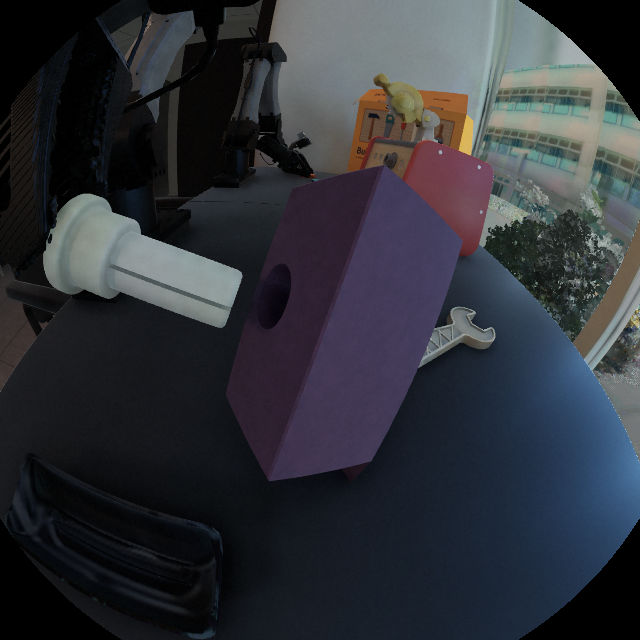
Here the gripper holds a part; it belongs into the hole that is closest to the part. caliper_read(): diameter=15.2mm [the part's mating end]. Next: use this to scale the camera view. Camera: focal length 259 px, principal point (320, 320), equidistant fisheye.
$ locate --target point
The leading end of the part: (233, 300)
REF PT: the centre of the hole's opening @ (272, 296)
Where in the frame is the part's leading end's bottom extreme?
(223, 329)
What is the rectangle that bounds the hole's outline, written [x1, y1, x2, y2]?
[257, 263, 291, 329]
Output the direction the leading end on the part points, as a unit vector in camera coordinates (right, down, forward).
[0.88, 0.32, 0.36]
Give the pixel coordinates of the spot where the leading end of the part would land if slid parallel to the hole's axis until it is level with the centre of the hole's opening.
(283, 313)
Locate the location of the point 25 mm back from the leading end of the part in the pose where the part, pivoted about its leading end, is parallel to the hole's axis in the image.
(136, 276)
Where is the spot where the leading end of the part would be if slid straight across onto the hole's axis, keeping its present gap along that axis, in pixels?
(227, 283)
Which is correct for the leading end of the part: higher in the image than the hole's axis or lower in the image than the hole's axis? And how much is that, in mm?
Lower, 4.0 mm
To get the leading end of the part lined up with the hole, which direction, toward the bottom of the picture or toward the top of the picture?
Up
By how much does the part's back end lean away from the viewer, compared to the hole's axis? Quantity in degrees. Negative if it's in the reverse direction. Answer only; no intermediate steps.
15
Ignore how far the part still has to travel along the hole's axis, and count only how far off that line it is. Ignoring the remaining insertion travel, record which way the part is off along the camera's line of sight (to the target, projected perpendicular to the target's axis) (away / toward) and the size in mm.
Toward, 9.9 mm
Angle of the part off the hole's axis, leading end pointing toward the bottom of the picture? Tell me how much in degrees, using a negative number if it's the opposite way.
5
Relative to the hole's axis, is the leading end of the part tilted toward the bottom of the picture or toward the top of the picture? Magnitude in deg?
Down, 5°
